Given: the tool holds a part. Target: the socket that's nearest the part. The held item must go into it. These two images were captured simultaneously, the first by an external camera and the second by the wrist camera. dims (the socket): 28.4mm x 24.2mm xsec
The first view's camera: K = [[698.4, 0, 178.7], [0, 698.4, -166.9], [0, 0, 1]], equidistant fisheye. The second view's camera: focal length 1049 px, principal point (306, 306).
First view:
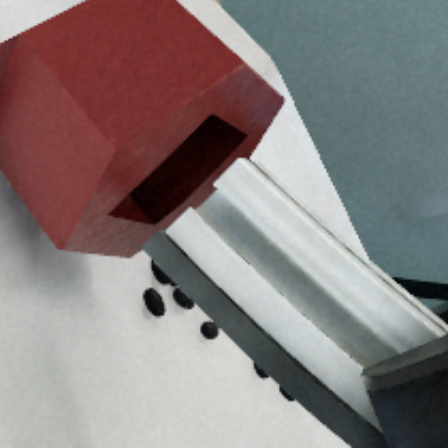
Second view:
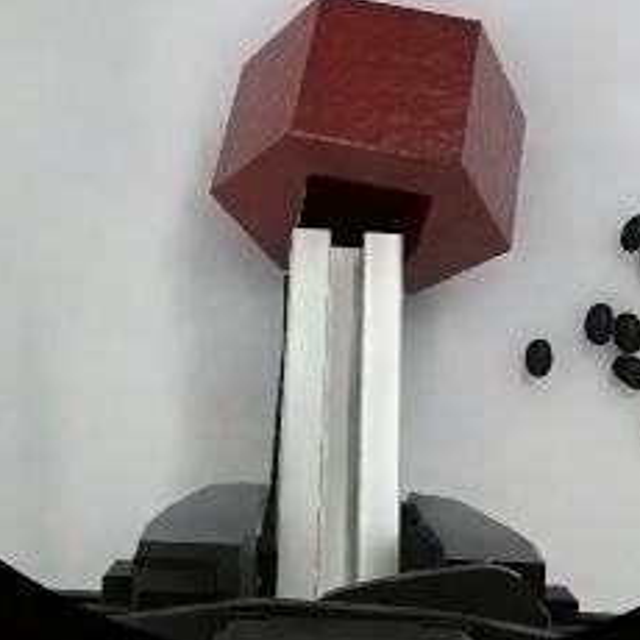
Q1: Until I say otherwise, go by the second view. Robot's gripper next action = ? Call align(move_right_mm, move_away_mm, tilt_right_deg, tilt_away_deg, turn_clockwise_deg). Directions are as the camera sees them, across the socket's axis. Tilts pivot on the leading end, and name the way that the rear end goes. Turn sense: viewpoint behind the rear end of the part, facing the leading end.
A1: align(2.3, -0.5, -8, 0, 1)
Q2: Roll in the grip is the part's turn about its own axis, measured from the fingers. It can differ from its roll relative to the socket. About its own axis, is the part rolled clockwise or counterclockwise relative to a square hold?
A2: Clockwise
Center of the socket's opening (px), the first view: (182, 174)
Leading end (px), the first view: (202, 202)
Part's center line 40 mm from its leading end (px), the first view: (352, 341)
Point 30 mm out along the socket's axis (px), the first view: (285, 277)
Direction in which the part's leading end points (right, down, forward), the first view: [-0.67, -0.51, 0.54]
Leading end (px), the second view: (340, 259)
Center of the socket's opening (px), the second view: (359, 223)
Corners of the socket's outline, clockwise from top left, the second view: (301, 171), (434, 196), (410, 269), (293, 247)
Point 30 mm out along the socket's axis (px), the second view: (333, 365)
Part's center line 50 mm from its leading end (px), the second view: (331, 522)
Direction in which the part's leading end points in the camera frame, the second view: [0.04, -0.90, 0.42]
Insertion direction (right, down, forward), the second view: [0.18, -0.88, 0.43]
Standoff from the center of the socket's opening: 8 mm
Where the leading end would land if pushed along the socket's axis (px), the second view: (347, 222)
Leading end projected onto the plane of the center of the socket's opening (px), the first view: (176, 174)
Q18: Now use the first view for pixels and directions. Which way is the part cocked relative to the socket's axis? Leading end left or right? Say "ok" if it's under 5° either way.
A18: ok
